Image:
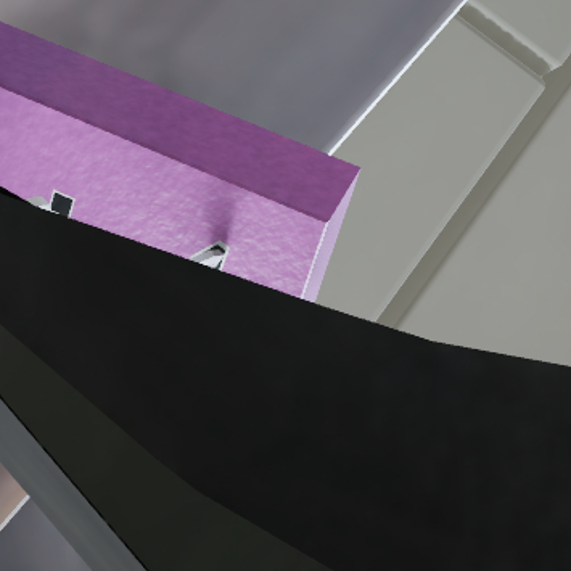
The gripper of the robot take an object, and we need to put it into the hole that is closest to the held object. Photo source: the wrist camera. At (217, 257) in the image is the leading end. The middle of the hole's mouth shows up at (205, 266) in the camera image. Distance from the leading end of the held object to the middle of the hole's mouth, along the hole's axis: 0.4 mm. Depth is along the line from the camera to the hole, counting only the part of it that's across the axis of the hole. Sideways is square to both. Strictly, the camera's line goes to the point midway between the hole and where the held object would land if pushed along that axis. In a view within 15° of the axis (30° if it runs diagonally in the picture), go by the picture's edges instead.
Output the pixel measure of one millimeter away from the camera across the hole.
6.7
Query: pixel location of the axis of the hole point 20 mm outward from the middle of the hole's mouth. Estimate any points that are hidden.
(150, 340)
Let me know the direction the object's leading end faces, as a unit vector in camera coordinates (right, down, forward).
[0.45, -0.06, 0.89]
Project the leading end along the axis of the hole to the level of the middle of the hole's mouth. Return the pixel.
(218, 256)
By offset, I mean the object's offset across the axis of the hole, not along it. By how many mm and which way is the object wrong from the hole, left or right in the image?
1 mm right
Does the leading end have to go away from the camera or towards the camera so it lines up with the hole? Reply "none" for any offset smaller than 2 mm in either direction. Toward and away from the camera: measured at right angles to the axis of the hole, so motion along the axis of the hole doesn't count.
Away
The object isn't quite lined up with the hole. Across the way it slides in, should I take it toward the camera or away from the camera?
away
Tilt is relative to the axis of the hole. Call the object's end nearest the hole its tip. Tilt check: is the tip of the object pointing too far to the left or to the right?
right
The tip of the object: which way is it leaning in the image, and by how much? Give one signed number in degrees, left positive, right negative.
-12°
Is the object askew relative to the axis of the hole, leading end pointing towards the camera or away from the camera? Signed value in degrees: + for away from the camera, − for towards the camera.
2
